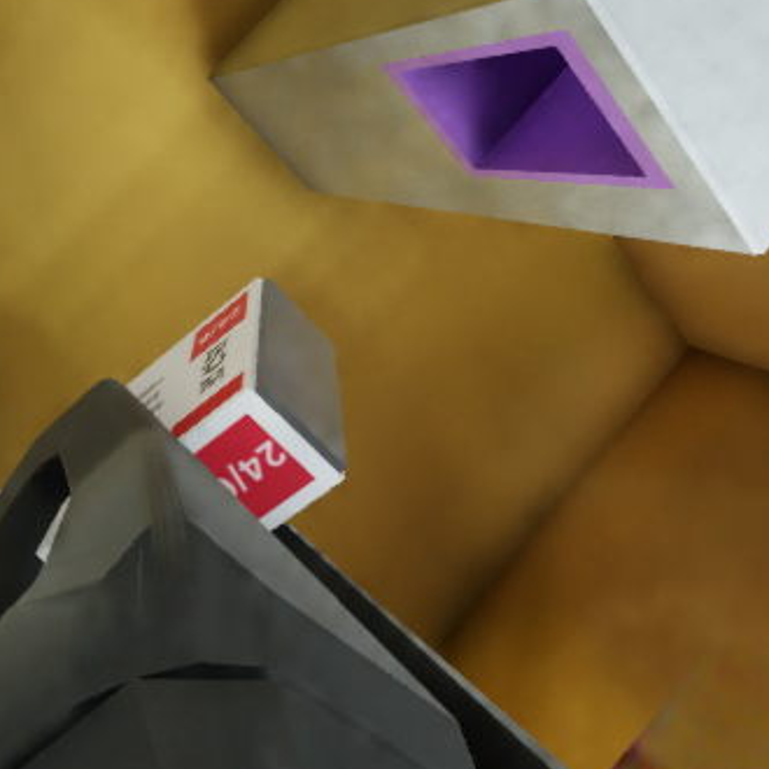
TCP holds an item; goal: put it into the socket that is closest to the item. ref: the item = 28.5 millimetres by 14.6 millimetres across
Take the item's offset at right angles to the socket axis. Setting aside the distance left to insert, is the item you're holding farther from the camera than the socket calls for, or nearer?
Farther

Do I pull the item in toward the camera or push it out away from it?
Pull it in toward the camera, 6.6 mm.

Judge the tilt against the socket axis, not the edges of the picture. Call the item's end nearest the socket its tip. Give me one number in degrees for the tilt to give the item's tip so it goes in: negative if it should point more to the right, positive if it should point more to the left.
+10°

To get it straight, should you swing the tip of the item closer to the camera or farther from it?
farther

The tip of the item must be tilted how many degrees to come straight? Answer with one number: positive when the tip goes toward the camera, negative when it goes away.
-22°

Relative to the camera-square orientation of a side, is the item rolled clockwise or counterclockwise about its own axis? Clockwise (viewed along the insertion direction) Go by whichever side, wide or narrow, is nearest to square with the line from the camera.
clockwise

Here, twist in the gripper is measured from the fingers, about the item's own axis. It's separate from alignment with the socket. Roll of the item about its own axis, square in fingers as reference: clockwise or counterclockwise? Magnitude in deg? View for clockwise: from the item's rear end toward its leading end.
counterclockwise, 8 degrees
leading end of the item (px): [304, 361]
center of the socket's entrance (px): [507, 118]
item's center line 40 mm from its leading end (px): [69, 542]
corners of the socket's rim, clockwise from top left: [397, 72], [555, 45], [647, 177], [474, 168]
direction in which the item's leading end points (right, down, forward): [0.75, -0.60, -0.29]
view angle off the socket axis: 65 degrees
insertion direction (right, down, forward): [0.67, -0.74, 0.09]
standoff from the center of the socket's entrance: 34.8 mm
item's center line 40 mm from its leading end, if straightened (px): [63, 628]
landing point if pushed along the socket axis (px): [499, 144]
